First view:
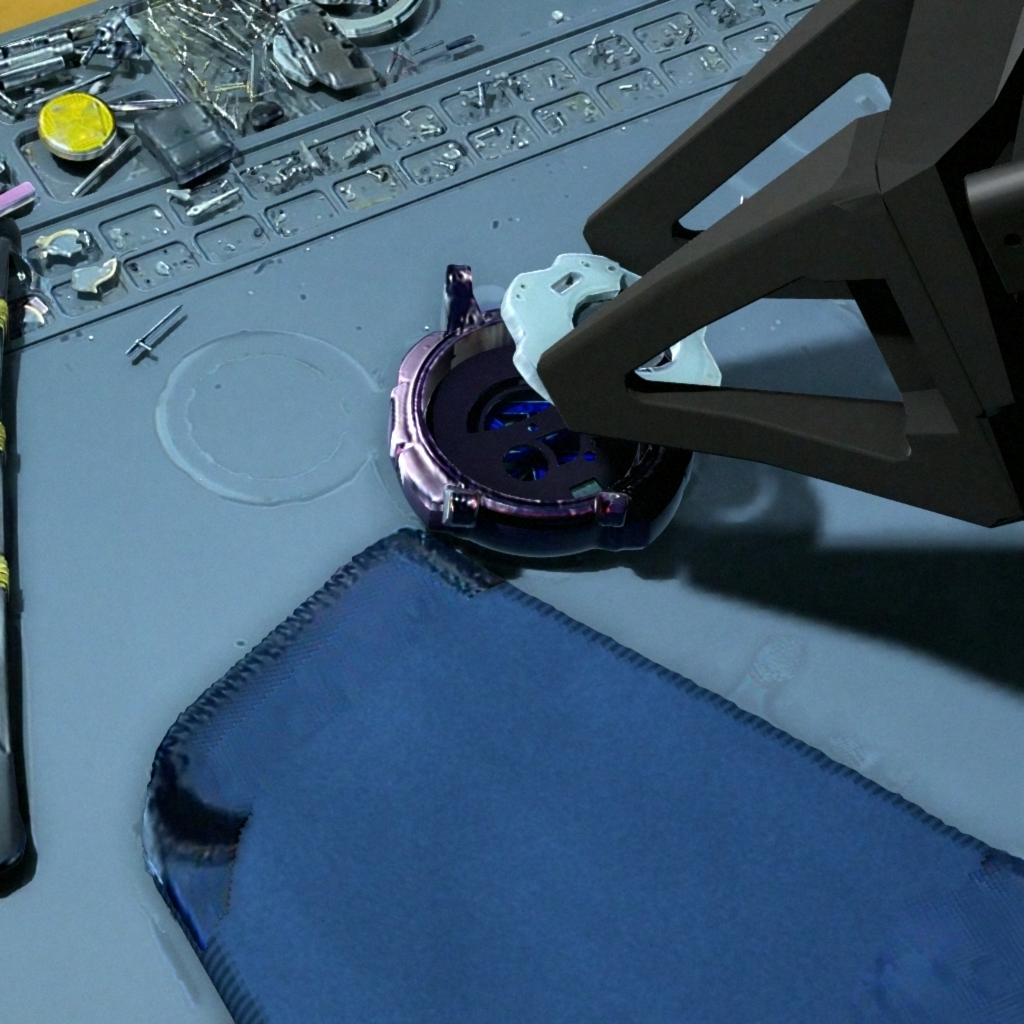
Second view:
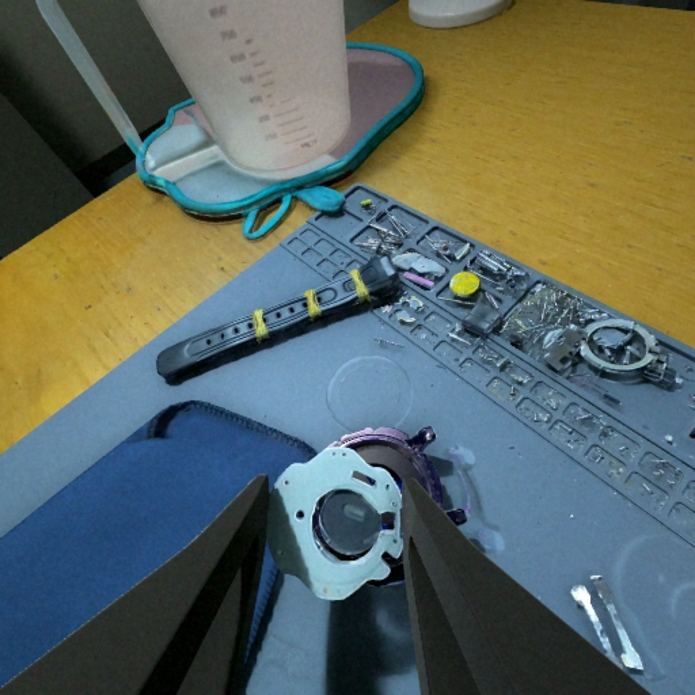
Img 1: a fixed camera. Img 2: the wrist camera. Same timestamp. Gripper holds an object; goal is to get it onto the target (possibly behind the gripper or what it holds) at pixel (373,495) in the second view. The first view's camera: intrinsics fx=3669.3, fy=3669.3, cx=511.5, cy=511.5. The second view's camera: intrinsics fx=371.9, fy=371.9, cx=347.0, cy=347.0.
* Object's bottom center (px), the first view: (607, 350)
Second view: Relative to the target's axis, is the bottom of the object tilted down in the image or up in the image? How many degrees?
14° up
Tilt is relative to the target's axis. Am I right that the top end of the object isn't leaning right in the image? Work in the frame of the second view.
No
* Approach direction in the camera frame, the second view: [0.18, 0.51, 0.84]
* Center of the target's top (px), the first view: (532, 426)
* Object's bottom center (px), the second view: (335, 517)
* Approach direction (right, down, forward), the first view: [-0.09, 0.61, 0.79]
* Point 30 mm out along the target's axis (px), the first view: (549, 316)
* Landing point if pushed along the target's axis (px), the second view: (354, 529)
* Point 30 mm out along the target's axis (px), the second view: (362, 478)
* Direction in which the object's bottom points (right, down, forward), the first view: [-0.36, 0.65, 0.67]
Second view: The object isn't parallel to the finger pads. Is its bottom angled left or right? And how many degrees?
Hard to tell from this view: probably between 20° left and 8° right. I'd look again from closer, or from another side.
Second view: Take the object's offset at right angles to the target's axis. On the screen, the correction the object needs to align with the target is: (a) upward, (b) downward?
(a) upward
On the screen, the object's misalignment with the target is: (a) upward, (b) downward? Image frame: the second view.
(b) downward
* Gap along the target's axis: 33 mm
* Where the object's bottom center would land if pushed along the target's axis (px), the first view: (587, 473)
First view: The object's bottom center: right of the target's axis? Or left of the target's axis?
Right
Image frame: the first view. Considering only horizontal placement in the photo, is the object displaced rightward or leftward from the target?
It's displaced rightward.
